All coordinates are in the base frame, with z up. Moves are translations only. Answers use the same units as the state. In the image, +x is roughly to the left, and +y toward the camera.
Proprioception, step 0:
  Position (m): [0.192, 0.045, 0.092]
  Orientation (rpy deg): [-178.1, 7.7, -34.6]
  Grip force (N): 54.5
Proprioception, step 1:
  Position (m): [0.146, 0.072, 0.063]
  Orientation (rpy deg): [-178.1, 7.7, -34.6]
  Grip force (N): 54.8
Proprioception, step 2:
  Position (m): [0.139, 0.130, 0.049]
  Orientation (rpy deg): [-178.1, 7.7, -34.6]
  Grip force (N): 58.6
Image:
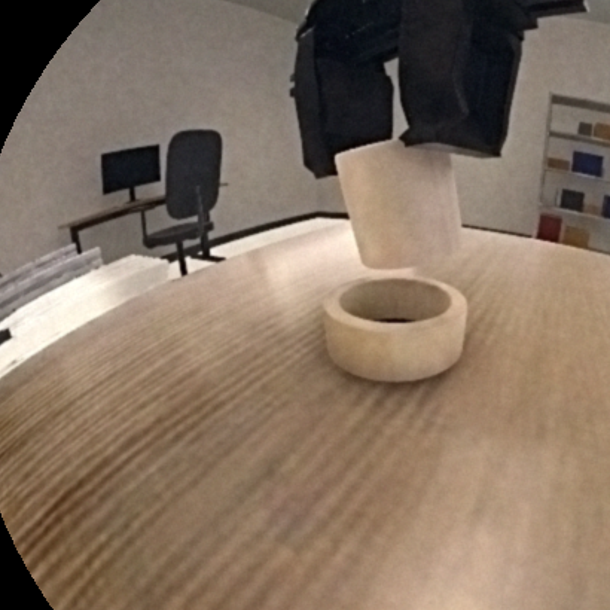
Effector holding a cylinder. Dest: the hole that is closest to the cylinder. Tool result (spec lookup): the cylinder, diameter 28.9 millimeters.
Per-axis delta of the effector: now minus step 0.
[-0.053, 0.085, -0.043]
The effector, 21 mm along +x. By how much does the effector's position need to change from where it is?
[0.021, 0.000, 0.000]
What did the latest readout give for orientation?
[-178.1, 7.7, -34.6]
